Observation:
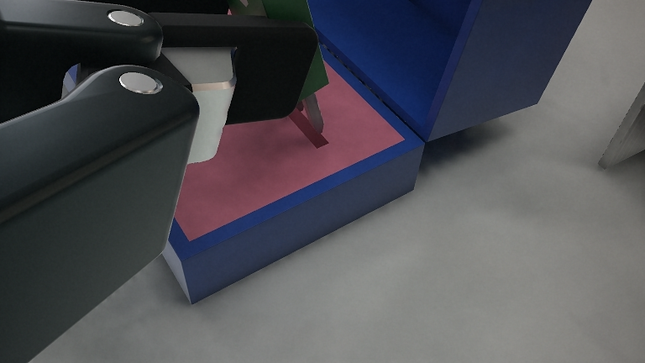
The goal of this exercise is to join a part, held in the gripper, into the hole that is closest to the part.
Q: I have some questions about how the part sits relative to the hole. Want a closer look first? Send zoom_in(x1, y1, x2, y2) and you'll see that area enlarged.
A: zoom_in(180, 0, 410, 230)
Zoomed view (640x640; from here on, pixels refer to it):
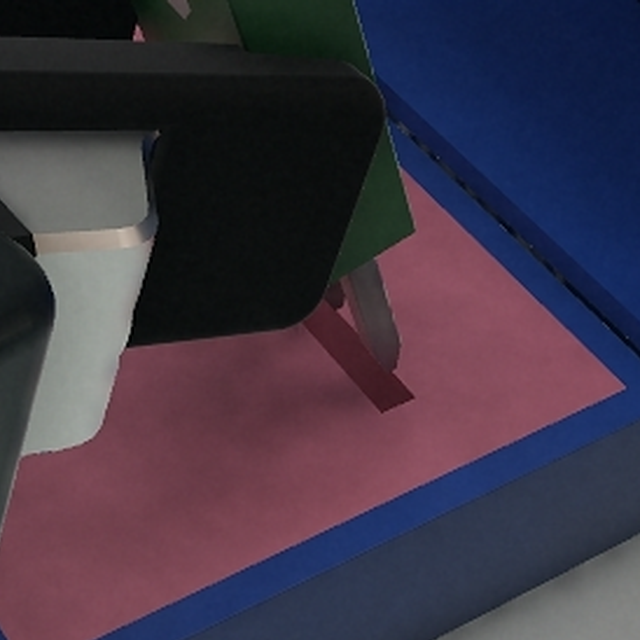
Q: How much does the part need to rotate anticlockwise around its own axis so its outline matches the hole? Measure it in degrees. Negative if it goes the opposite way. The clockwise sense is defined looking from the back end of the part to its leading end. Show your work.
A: Across its leading end, its midline runs from x=329, y=310 to x=345, y=300
Matched to the hole, that would run from x=329, y=310 to x=344, y=300
So it's rolled about 2° clockwise
Final answer: 2
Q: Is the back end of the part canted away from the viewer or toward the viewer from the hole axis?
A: Toward
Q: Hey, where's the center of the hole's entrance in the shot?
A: x=330, y=329
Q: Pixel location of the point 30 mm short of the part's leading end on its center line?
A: x=257, y=79
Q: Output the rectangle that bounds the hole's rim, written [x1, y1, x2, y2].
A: [257, 255, 407, 408]
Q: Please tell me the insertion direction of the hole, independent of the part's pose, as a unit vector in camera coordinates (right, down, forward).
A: [-0.04, 0.65, 0.76]
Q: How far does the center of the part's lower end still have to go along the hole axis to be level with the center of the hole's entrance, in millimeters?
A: 3.2 mm
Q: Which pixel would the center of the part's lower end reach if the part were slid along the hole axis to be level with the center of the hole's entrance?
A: x=336, y=329
